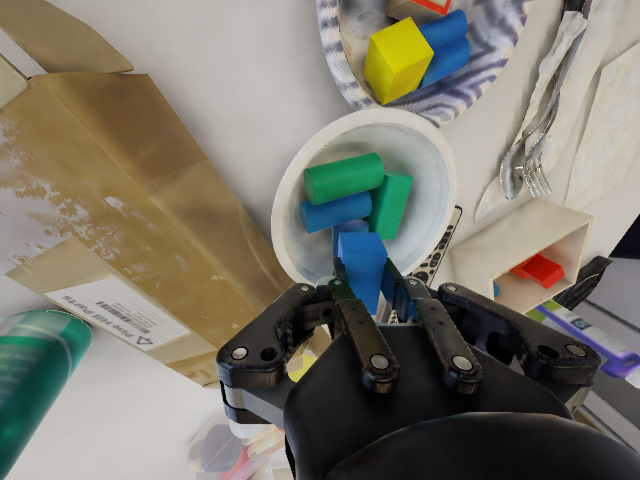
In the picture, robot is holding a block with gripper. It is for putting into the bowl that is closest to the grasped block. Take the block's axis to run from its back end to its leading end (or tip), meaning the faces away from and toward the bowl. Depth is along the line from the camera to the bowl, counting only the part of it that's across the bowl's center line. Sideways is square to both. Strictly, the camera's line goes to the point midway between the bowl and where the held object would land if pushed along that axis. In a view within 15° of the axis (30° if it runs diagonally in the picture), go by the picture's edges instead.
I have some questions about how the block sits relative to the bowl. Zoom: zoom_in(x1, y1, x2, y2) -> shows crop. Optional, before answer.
zoom_in(130, 20, 480, 370)
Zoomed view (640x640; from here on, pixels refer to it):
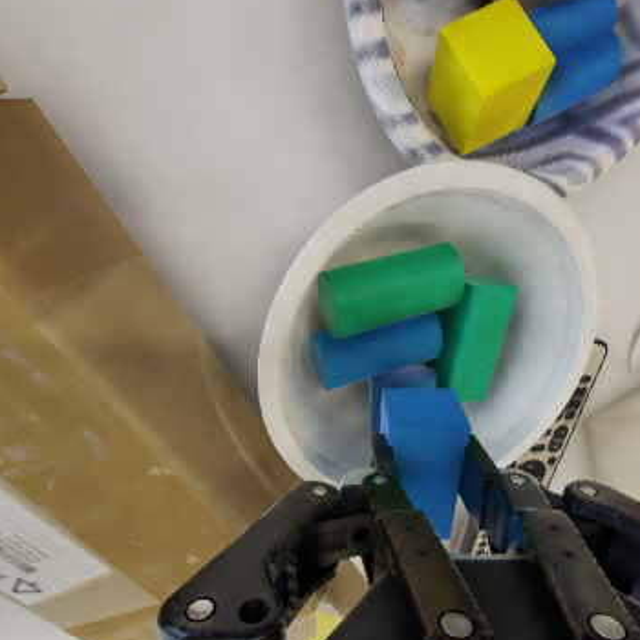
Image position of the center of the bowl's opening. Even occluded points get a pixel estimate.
(440, 369)
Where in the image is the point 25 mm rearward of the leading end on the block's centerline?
(420, 482)
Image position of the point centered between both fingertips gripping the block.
(419, 453)
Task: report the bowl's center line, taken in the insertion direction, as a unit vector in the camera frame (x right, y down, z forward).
[-0.27, -0.49, 0.83]
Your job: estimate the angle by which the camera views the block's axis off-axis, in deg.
38°
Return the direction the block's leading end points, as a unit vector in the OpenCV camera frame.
[-0.02, -0.51, 0.86]
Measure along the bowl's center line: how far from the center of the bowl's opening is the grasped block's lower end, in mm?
4.0 mm
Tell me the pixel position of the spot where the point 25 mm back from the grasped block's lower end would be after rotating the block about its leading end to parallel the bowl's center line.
(435, 480)
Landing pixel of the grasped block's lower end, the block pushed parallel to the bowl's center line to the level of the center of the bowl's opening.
(407, 440)
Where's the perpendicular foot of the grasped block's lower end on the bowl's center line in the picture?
(444, 373)
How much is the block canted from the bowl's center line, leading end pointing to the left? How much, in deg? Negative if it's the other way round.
-12
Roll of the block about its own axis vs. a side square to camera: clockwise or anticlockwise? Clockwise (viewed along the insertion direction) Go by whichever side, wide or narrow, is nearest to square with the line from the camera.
clockwise
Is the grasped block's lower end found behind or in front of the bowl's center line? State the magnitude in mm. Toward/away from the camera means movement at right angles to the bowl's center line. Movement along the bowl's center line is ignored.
behind, 19.6 mm
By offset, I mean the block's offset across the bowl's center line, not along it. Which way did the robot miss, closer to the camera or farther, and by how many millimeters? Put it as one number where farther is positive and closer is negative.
+19.6 mm
